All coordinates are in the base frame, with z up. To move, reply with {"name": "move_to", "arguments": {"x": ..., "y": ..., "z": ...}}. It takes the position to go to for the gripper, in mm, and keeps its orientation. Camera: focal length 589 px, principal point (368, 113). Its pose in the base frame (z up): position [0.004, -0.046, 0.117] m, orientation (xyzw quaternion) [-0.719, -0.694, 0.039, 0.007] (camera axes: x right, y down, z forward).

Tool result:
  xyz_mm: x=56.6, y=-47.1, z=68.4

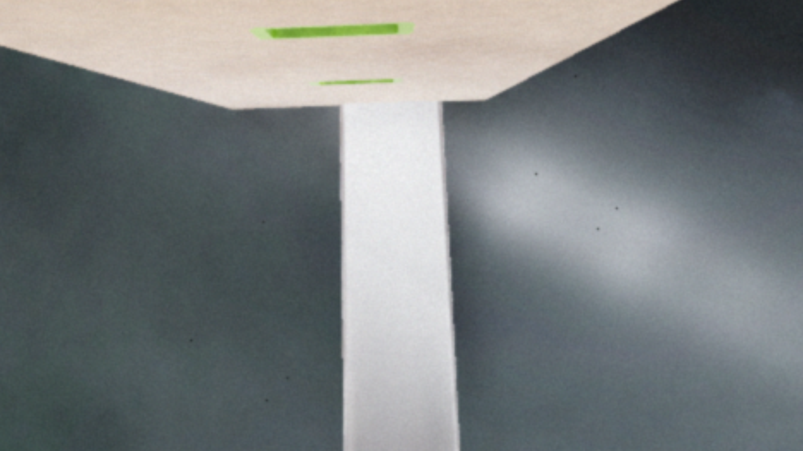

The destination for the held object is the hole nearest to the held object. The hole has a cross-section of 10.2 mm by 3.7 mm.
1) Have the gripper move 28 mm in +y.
{"name": "move_to", "arguments": {"x": 56.6, "y": -19.1, "z": 68.4}}

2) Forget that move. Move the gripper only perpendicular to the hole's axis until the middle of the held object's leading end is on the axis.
{"name": "move_to", "arguments": {"x": 56.6, "y": -51.3, "z": 72.3}}
